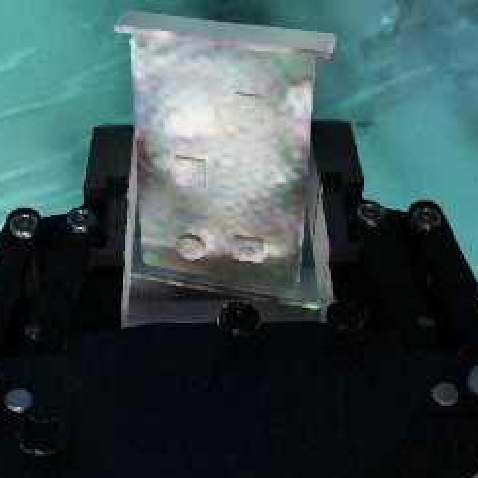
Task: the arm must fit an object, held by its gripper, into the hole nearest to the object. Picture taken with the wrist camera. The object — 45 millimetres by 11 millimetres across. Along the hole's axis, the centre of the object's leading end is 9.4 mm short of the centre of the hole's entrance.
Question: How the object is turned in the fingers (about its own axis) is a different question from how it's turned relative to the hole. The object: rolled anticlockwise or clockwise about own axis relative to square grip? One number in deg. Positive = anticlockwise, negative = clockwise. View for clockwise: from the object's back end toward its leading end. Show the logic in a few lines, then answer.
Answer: Across its leading end, its midline runs from (123, 257) to (323, 292)
Square in the fingers, that would run from (118, 276) to (324, 273)
So it's rolled about 15° clockwise
So: -15

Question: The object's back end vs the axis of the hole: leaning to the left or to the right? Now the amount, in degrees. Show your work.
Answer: Leading end at (221, 276)
50 mm back along its center line: (223, 90)
If it were straight, that would be at (218, 100)
The difference has a component of 6.1 px to the right
At about 5.36 px/mm, that's 6.1 / 5.36 = 1.1 mm
Its back end leans asin(1.1 / 50) = 1° that way, so its leading end points to the left
So: right, 1 deg

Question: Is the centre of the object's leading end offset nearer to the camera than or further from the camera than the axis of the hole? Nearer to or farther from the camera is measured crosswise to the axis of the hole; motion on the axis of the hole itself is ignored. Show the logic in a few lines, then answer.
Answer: Leading end at (221, 276), hole at (205, 296)
Gap along the axis ≈ 9.4 mm
Pushed straight in, it lands at (222, 302)
Its miss has a component of 7.1 px nearer to the camera
Scale that way ≈ 3.31 px/mm
Offset = 7.1 / 3.31 = 2.1 mm
So: nearer

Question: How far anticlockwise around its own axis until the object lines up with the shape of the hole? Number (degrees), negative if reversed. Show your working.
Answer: Across its leading end, its midline runs from (123, 257) to (323, 292)
Matched to the hole, that would run from (118, 277) to (323, 272)
So it's rolled about 16° clockwise
So: 16

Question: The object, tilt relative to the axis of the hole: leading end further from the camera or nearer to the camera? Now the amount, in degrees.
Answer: nearer, 4 deg

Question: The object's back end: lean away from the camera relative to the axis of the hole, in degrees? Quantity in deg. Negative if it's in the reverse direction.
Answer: 4

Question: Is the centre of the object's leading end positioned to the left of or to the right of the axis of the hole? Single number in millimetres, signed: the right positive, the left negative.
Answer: 3.7

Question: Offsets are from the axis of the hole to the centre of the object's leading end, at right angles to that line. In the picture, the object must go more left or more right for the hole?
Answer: More left
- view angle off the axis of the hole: 40 deg
